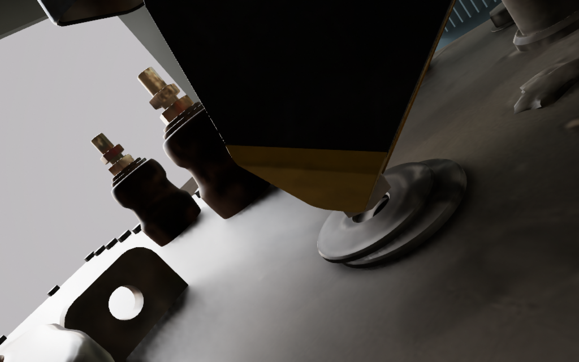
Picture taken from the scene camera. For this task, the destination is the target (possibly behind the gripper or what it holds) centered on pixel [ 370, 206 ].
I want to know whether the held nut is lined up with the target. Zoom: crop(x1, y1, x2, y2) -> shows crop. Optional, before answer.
crop(250, 70, 490, 310)
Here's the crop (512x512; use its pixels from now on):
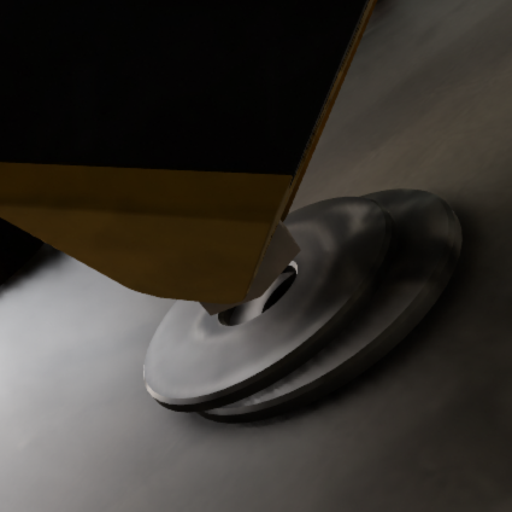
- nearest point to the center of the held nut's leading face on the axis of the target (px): [236, 266]
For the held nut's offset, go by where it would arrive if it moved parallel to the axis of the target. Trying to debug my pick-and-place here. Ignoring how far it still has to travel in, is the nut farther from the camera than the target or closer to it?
Closer
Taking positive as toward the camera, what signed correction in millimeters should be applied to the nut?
-5 mm
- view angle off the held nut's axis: 66.2 deg
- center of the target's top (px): [256, 292]
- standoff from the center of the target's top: 5 mm
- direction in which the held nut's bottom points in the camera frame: [0.64, 0.72, 0.26]
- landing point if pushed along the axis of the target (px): [271, 297]
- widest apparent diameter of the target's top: 300 px
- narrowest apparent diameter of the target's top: 122 px
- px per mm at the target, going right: 6.8
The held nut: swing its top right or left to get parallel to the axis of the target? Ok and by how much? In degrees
0.8 deg right
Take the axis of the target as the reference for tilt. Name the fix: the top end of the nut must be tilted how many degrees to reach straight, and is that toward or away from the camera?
1.6 degrees away from the camera
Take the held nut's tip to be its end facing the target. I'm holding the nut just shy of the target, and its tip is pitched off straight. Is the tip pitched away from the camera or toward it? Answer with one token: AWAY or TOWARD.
AWAY
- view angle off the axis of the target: 66.5 deg
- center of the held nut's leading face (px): [249, 271]
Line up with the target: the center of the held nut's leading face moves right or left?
left
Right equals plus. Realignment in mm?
-1 mm
